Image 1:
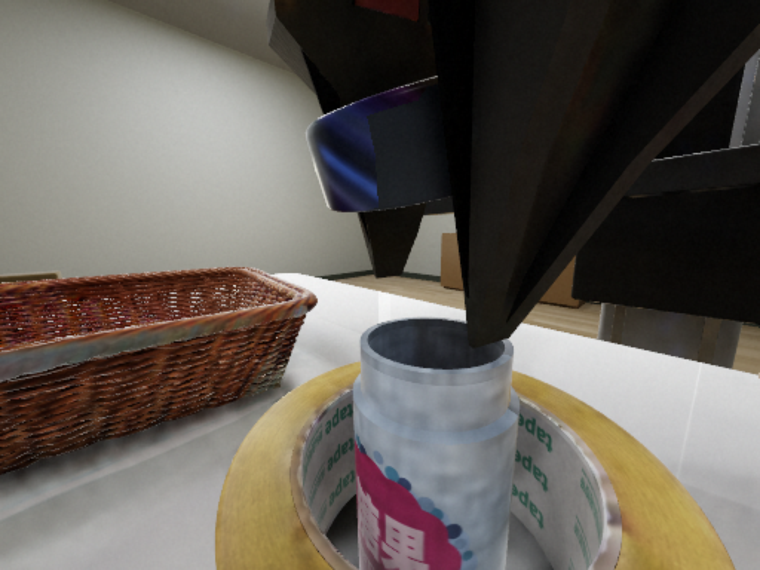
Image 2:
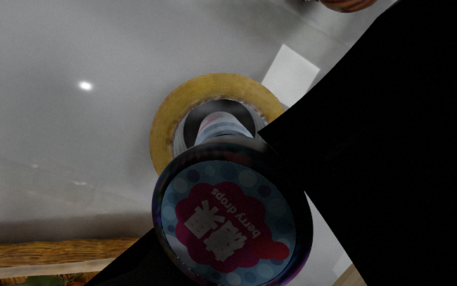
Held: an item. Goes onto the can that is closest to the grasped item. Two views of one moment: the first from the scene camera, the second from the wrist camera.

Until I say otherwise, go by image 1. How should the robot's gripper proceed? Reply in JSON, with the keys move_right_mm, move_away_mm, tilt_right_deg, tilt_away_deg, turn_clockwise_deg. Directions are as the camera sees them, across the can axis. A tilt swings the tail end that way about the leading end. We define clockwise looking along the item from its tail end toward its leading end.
{"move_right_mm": 2.9, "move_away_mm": 0.8, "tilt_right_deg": 10, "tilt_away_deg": 19, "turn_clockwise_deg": 0}
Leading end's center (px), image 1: (424, 180)
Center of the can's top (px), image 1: (433, 338)
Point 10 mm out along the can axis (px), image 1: (433, 302)
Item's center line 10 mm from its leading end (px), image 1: (417, 135)
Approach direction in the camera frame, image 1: [0.01, 0.98, 0.18]
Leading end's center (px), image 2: (234, 198)
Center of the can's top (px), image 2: (227, 162)
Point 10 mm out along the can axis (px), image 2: (229, 169)
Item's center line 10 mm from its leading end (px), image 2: (228, 213)
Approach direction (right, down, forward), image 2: [-0.10, -0.30, 0.95]
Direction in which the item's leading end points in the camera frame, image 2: [0.24, -0.17, 0.95]
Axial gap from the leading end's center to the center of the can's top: 41 mm
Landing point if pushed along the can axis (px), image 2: (225, 158)
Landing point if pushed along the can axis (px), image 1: (422, 338)
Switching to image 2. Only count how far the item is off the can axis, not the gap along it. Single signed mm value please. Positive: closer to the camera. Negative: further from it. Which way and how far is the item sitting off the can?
3
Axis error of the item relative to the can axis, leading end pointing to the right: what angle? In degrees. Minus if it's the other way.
18
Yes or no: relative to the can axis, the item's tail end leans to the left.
Yes
